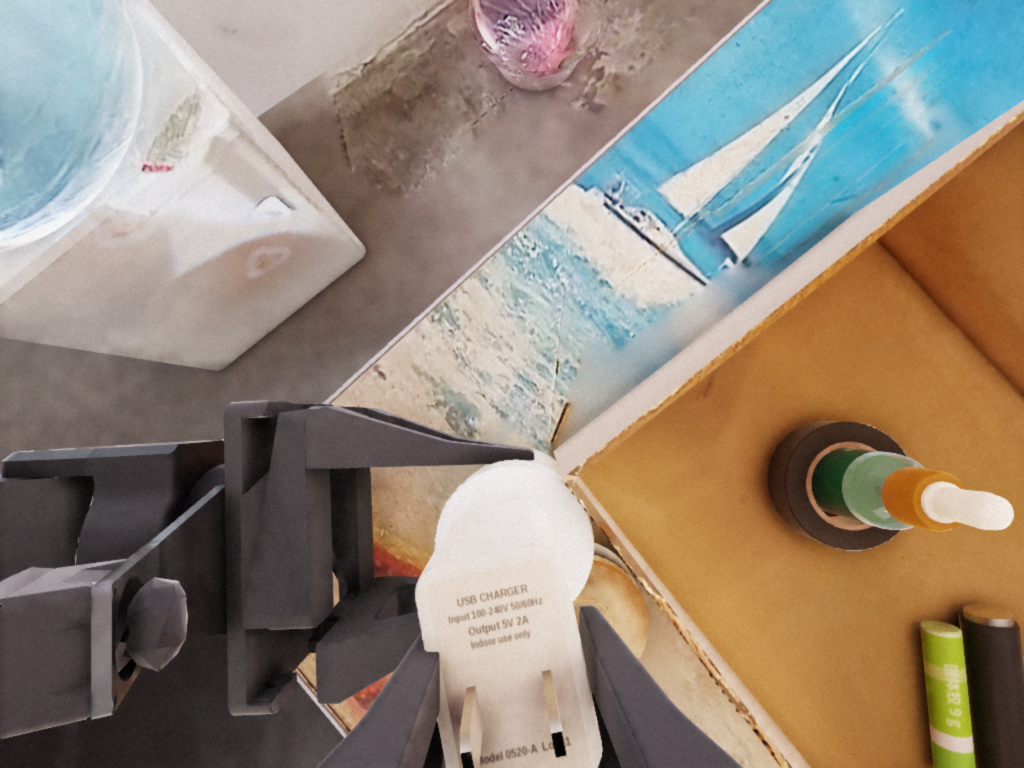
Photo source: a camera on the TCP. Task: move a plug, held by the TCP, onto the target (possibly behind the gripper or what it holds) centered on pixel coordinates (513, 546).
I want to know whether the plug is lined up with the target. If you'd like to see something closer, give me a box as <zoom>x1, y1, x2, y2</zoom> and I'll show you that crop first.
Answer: <zoom>300, 298, 770, 768</zoom>
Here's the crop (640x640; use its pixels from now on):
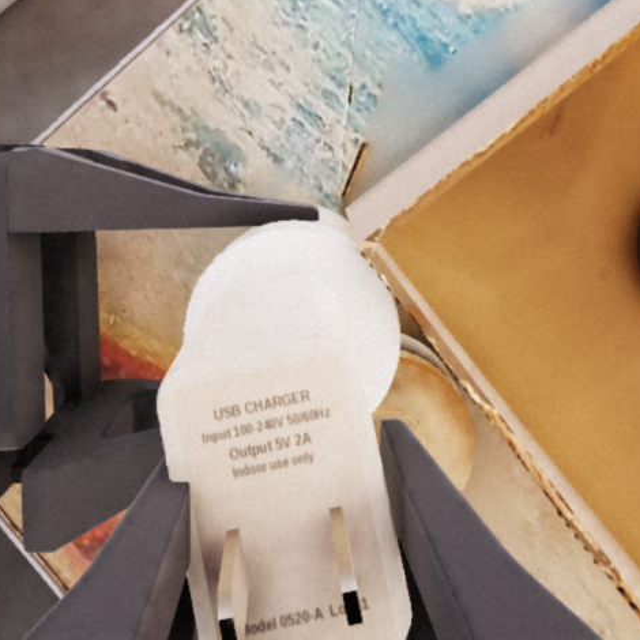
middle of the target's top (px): [290, 338]
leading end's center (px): [282, 386]
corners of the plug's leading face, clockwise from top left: [196, 298], [328, 270], [370, 475], [236, 504]
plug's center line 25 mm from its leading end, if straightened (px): [273, 438]
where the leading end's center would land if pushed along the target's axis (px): [289, 348]
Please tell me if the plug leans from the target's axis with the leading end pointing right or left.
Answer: left
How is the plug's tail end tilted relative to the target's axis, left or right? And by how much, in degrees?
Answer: 3° right
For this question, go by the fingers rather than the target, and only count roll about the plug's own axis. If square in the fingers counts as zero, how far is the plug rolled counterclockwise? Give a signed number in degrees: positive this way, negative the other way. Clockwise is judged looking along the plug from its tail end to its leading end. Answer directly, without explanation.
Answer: 10
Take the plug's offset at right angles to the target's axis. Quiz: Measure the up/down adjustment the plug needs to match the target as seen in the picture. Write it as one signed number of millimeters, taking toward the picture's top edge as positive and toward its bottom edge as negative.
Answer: +2 mm
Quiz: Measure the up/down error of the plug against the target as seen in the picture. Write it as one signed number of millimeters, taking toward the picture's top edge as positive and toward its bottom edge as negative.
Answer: -2 mm
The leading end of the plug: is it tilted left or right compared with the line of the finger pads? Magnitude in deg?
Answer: 0°
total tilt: 3°
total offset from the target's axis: 2 mm
